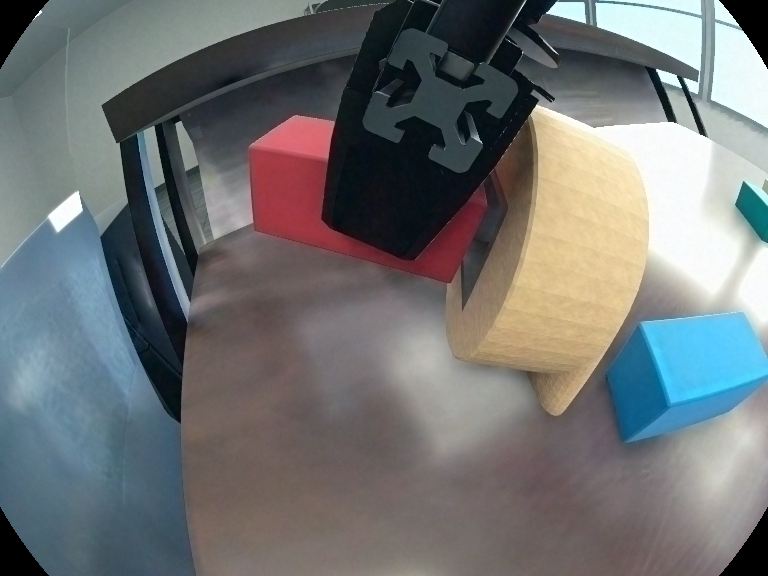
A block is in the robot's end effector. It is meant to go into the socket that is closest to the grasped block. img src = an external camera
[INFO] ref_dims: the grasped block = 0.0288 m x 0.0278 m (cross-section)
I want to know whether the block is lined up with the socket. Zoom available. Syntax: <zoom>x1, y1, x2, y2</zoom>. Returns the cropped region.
<zoom>250, 50, 620, 420</zoom>
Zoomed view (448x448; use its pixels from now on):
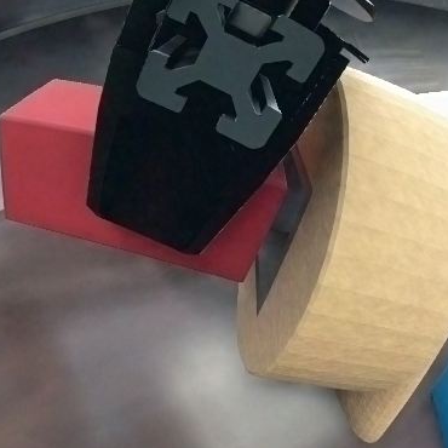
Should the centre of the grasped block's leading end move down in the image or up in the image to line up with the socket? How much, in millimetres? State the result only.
Down, 1.3 mm
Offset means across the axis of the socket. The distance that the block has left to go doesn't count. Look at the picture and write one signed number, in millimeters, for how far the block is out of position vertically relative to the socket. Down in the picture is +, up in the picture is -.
-1.3 mm
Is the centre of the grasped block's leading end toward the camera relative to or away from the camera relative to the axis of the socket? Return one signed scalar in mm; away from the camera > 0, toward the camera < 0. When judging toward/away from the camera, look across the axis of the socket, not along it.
1.6
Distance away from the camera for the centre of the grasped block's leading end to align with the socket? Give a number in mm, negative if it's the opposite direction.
-1.6
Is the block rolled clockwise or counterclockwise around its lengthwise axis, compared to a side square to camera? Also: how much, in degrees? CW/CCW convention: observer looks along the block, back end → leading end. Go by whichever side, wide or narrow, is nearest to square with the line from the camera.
Clockwise, 30.2°
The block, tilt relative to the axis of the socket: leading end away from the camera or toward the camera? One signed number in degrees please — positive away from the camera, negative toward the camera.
1.6
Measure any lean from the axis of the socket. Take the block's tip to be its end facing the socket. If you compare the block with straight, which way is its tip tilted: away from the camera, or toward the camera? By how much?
Away from the camera, 1.6 degrees
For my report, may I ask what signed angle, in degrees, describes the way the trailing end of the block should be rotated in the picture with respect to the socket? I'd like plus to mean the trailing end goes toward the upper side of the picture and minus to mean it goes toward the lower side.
-4.8°
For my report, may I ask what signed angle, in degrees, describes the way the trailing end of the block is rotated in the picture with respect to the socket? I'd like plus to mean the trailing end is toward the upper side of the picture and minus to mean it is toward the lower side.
+4.8°
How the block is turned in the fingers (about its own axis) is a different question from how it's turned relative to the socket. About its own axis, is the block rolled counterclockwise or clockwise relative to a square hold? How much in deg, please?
Clockwise, 0.4°
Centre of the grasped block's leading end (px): (263, 205)
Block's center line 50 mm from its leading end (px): (64, 152)
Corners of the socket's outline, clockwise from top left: (285, 135), (305, 195), (260, 301), (256, 225)
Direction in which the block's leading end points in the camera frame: [0.96, 0.27, 0.02]
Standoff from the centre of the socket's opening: 2.9 mm
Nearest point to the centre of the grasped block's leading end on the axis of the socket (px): (263, 211)
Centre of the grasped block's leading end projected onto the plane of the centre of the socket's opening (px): (275, 208)
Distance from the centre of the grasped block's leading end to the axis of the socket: 2.0 mm
